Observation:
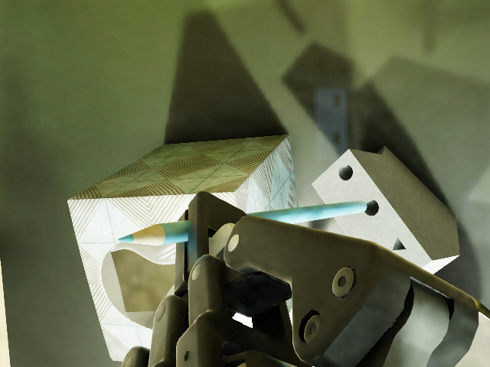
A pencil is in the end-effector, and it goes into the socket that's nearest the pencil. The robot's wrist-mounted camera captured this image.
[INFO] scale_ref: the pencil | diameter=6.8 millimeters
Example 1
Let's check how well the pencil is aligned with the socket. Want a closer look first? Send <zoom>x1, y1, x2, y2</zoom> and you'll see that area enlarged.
<zoom>310, 160, 410, 260</zoom>
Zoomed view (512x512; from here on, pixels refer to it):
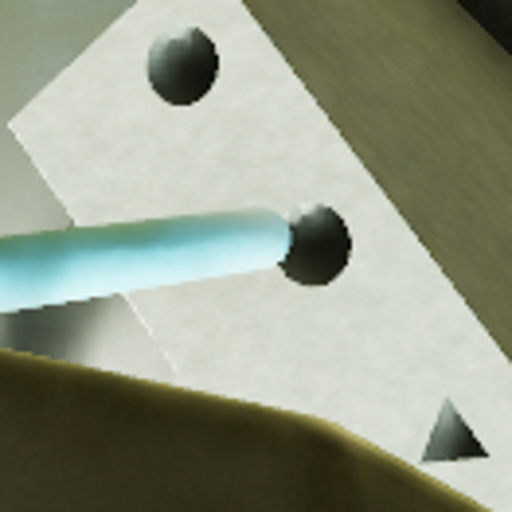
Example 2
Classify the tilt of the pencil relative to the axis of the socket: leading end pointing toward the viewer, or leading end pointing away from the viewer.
away
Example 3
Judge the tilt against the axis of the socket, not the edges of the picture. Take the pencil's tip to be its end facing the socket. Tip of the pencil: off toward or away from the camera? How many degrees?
Away, 4°
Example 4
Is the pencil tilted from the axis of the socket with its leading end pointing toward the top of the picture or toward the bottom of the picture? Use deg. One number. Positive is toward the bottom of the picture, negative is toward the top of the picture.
-4
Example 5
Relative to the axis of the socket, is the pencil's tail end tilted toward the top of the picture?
no
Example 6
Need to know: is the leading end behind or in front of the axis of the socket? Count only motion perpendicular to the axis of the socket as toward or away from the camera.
in front
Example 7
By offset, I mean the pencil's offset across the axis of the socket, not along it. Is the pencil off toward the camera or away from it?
toward
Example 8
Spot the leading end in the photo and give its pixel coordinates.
(264, 236)
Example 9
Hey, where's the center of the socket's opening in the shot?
(312, 245)
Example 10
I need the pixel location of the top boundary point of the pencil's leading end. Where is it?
(263, 205)
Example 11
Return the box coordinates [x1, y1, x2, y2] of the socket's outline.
[273, 202, 351, 287]
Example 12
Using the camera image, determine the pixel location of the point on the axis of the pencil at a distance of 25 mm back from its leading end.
(165, 250)
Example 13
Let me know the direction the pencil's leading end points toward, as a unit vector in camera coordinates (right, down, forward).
[0.58, -0.02, 0.81]
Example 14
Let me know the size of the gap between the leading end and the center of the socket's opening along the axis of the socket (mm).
15.8
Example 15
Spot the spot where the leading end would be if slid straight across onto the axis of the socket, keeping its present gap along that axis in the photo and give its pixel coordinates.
(247, 244)
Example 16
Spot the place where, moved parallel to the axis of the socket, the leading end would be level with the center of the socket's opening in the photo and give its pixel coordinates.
(328, 238)
